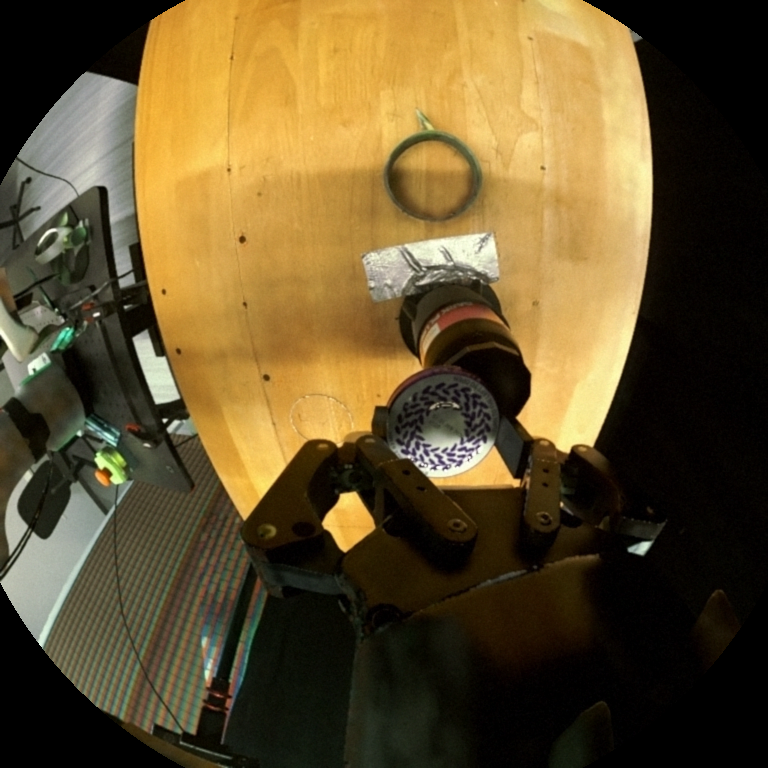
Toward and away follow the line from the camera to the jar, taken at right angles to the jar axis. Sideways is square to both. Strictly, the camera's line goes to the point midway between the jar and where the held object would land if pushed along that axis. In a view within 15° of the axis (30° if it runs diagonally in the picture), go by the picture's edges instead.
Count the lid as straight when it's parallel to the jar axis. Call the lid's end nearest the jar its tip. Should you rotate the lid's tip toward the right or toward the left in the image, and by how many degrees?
Toward the right, 7°

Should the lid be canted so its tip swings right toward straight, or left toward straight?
Right

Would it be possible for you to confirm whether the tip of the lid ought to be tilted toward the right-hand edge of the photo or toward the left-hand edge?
It ought to be tilted toward the right-hand edge.

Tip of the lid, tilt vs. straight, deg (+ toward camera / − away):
-11°

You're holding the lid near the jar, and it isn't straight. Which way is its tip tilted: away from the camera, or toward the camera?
away

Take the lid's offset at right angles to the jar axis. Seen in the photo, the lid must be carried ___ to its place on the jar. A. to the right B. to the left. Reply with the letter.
A

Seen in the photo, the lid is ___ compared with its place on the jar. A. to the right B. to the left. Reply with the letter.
B
